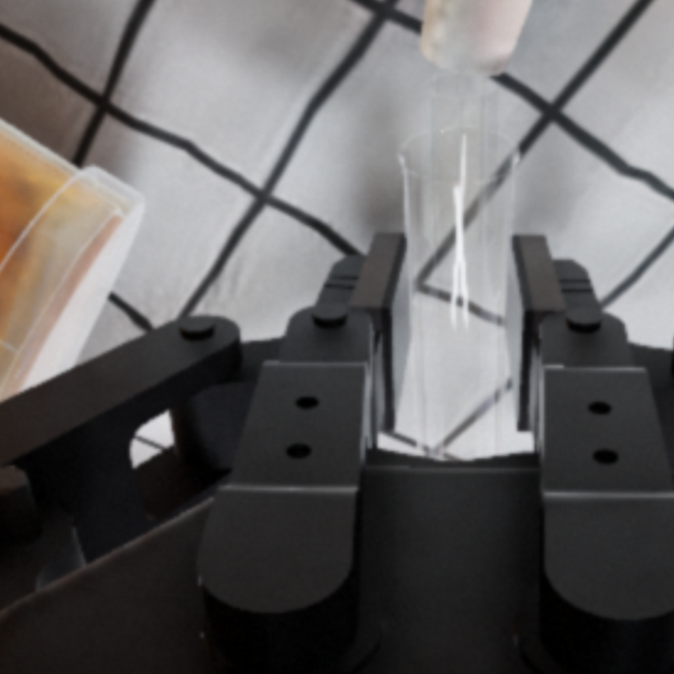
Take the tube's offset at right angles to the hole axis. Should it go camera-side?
No.

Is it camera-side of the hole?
Yes.

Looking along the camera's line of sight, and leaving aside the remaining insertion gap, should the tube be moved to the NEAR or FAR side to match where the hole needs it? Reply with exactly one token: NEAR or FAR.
FAR

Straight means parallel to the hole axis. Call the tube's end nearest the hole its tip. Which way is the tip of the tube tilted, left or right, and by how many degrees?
Left, 13 degrees

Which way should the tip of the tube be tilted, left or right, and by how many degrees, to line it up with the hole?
Right, 13 degrees

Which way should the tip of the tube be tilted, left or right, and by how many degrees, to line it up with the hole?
Right, 13 degrees
